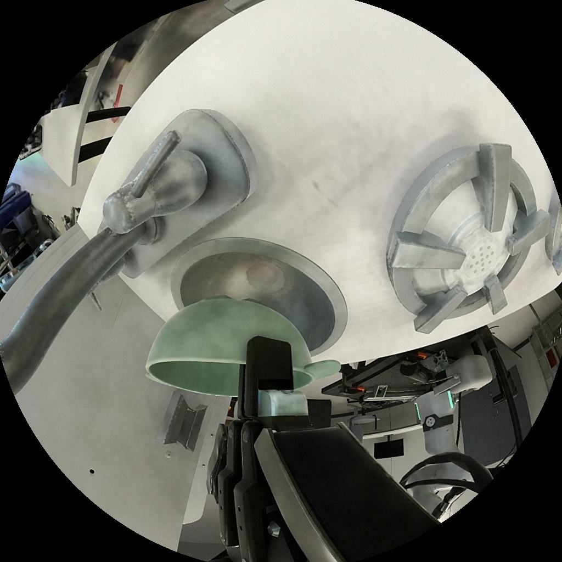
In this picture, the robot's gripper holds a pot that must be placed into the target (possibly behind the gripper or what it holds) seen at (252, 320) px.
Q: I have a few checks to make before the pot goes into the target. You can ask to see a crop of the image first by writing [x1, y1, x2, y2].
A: [90, 120, 410, 440]
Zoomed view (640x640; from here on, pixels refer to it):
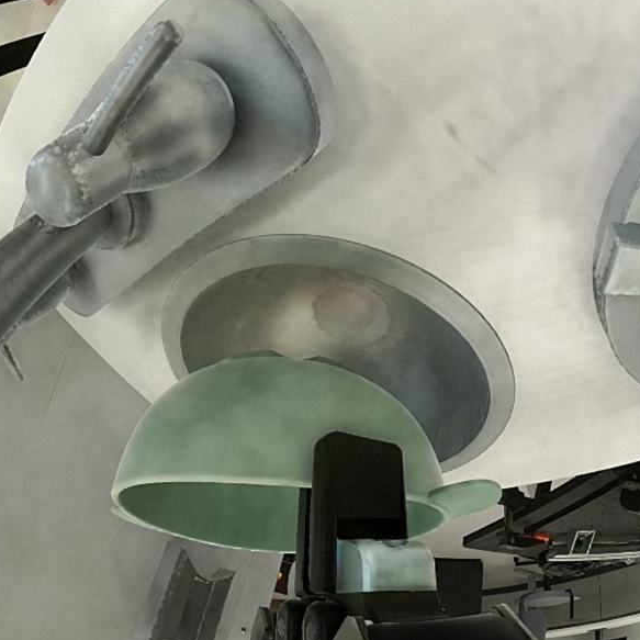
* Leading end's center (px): (286, 400)
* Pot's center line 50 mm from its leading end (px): (280, 517)
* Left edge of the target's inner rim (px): (178, 344)
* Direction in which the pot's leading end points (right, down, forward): [-0.07, -0.75, 0.65]
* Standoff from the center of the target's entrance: 10.6 mm
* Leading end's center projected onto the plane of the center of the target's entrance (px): (293, 381)
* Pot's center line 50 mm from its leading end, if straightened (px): (247, 508)

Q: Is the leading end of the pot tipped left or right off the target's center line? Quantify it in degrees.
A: Left, 14°

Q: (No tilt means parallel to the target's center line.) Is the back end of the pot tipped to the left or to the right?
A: right

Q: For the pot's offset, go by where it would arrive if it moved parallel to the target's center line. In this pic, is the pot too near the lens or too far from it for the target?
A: Too near

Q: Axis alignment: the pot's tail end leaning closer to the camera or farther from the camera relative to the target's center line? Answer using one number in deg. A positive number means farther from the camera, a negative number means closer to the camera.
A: 3

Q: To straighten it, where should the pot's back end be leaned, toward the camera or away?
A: It should be leaned toward the camera.
